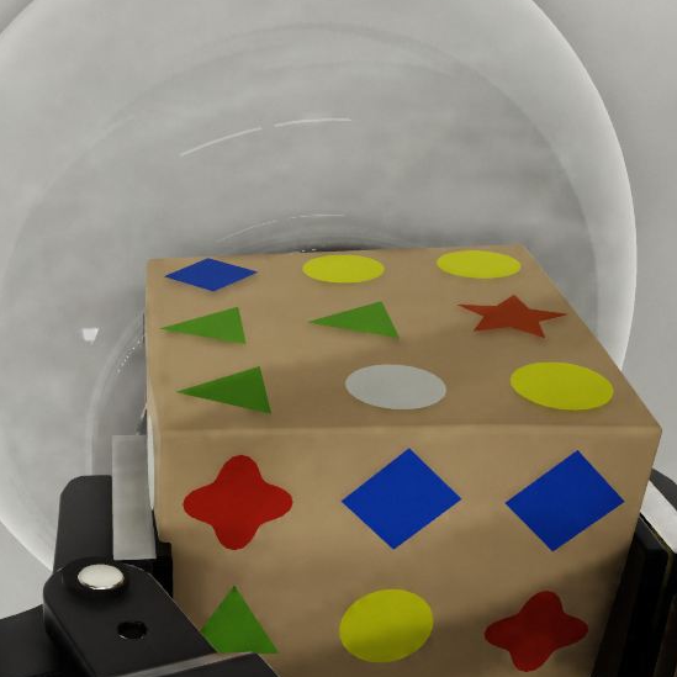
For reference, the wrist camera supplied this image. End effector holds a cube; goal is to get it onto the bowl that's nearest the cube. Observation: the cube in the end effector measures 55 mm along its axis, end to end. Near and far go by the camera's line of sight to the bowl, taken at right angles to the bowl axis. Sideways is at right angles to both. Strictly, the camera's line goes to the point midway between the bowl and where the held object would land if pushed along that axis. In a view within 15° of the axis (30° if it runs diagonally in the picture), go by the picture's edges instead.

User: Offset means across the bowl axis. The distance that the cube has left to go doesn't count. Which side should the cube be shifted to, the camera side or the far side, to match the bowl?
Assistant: The far side, 12 mm.
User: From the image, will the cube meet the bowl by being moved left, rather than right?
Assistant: Yes
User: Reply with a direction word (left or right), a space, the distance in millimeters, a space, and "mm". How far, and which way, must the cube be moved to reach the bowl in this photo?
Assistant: left 3 mm
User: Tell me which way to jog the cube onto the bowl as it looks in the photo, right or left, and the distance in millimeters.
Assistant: Left, 3 millimeters
